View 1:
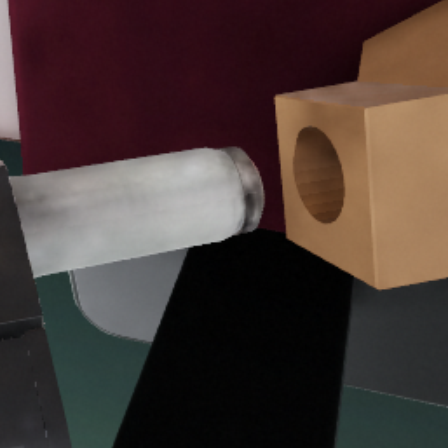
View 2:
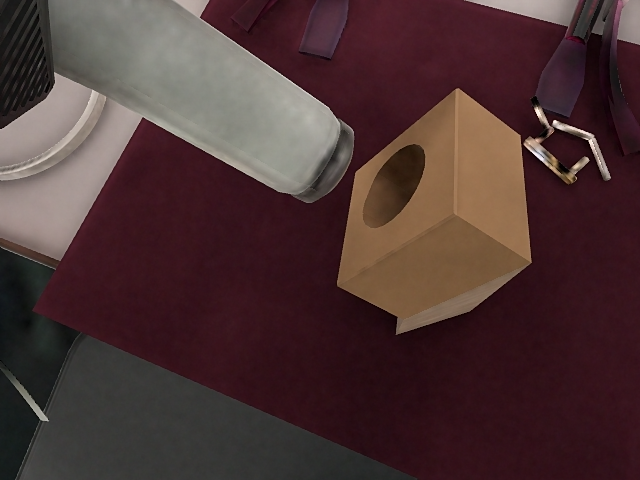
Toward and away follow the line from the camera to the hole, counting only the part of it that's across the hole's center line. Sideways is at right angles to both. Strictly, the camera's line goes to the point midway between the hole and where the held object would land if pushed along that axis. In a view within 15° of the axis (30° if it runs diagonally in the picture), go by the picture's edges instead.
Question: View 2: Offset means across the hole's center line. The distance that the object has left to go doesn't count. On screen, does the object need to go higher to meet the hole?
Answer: Yes

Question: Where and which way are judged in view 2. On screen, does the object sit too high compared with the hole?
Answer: No

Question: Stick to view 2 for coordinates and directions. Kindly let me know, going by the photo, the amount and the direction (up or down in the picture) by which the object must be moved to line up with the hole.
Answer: Up, 4.4 mm

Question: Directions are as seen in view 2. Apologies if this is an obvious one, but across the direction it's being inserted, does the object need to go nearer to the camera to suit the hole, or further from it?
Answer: nearer
